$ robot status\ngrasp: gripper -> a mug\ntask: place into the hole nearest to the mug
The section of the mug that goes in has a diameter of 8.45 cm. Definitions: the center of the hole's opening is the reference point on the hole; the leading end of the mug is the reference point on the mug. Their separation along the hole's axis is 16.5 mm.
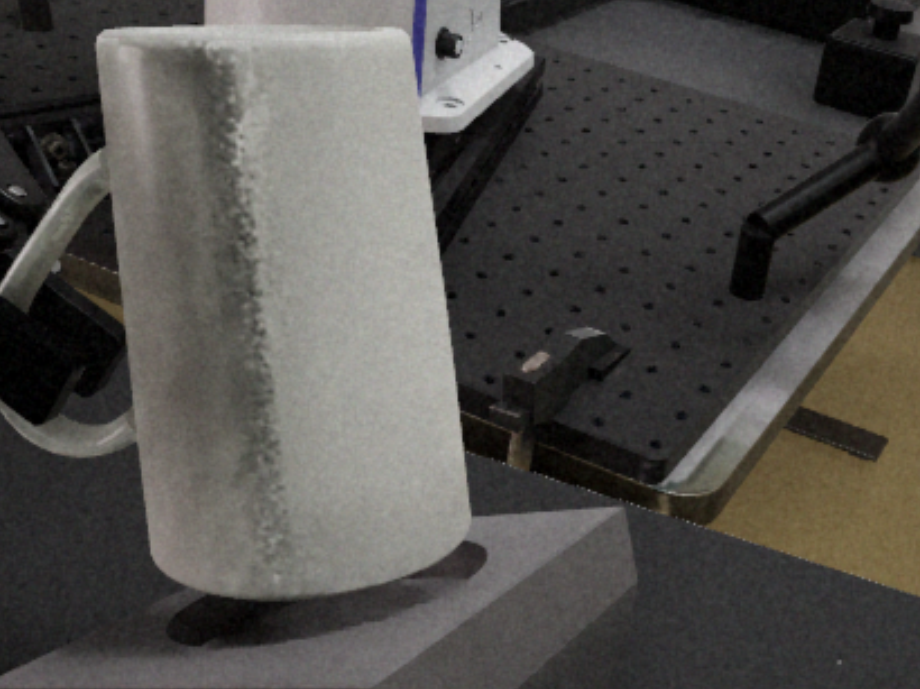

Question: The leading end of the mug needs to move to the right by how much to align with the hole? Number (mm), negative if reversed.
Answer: 0

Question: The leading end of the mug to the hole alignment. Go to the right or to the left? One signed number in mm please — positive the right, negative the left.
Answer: 0

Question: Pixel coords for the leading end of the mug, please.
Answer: (315, 530)

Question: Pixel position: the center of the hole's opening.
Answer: (331, 586)

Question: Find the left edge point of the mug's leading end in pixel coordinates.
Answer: (151, 552)

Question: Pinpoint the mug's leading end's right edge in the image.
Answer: (467, 510)

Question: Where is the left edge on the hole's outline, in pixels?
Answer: (166, 627)

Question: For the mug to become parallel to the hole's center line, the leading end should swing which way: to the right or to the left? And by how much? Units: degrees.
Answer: Right, 6 degrees

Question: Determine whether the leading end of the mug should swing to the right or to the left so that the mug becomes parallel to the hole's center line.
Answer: Right

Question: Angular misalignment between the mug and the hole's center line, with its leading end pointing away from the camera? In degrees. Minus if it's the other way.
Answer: 13

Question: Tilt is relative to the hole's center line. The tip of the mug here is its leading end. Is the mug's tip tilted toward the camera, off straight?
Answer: No.

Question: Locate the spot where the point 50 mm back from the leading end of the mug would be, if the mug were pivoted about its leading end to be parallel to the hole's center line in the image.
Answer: (270, 349)

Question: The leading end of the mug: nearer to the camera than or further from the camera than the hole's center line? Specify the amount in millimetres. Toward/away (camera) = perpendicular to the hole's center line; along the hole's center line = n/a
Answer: Unclear from this view: probably between 7 mm nearer and 4 mm further. I'd look again from closer, or from another side.

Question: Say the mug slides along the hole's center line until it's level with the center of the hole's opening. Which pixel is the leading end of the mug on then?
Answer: (330, 587)

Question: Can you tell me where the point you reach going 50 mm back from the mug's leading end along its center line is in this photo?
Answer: (294, 353)

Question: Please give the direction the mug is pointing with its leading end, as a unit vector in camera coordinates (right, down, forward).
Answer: [0.00, 0.91, 0.42]
